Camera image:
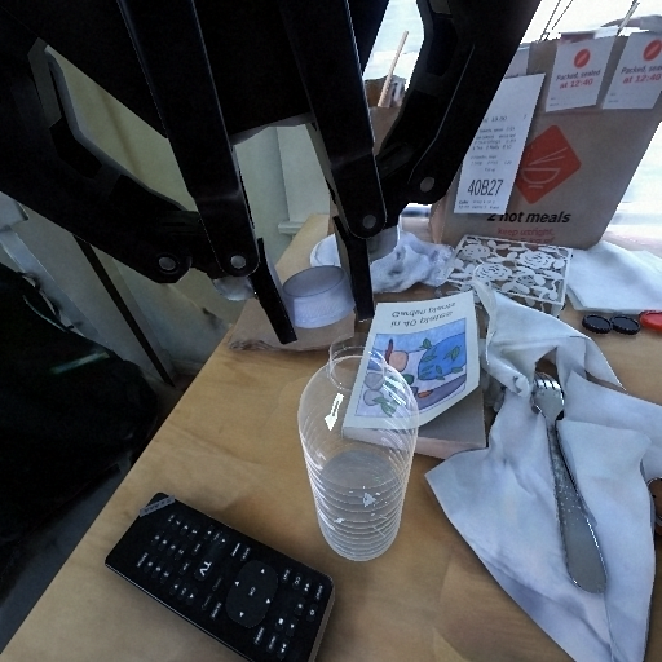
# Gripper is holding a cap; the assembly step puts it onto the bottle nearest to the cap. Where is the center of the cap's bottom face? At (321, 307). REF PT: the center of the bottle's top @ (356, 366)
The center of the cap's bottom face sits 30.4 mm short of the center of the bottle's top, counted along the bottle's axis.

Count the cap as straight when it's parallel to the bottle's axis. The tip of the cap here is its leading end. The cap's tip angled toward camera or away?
toward
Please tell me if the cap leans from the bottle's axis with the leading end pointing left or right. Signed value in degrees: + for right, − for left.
+10
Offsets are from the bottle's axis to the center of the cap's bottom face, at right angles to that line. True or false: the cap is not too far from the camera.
False
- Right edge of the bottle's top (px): (388, 364)
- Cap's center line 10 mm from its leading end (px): (315, 285)
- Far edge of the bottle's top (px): (354, 344)
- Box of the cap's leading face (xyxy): [287, 288, 356, 328]
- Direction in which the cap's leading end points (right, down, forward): [0.23, 0.79, 0.56]
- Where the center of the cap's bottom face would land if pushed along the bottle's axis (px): (326, 359)
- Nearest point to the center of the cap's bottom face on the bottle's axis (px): (356, 312)
